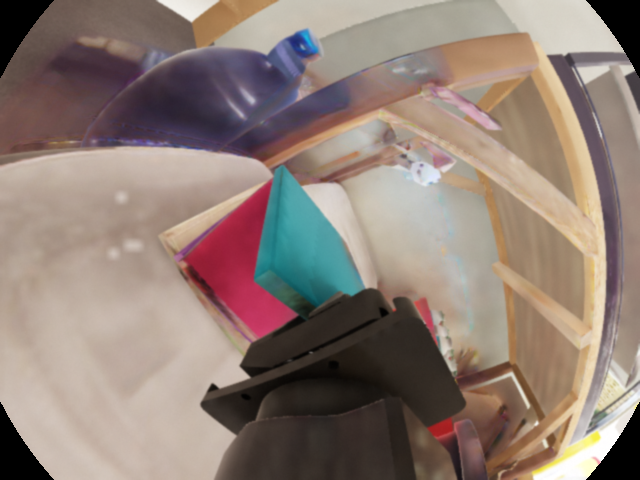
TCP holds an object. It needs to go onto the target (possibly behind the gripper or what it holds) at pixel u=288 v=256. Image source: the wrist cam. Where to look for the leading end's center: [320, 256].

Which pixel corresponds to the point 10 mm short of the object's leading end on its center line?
[328, 250]
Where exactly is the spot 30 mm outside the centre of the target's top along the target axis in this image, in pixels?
[314, 248]
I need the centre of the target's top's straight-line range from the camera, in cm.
25.7 cm
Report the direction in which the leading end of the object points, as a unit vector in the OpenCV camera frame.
[-0.82, 0.53, 0.20]
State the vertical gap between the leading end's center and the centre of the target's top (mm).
33.0 mm
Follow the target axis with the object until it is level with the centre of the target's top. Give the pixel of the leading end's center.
[291, 265]
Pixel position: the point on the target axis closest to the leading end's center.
[317, 247]
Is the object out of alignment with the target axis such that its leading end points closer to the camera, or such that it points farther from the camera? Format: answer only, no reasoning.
closer
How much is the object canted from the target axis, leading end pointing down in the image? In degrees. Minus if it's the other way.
13.8
